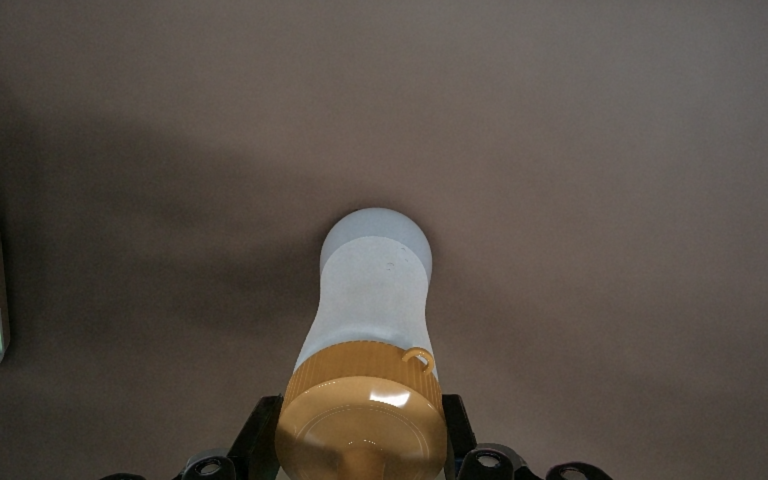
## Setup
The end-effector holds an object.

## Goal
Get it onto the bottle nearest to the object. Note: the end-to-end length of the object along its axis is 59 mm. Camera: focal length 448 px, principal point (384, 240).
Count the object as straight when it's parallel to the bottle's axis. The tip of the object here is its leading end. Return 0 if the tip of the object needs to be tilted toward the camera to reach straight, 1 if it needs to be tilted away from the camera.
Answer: 1
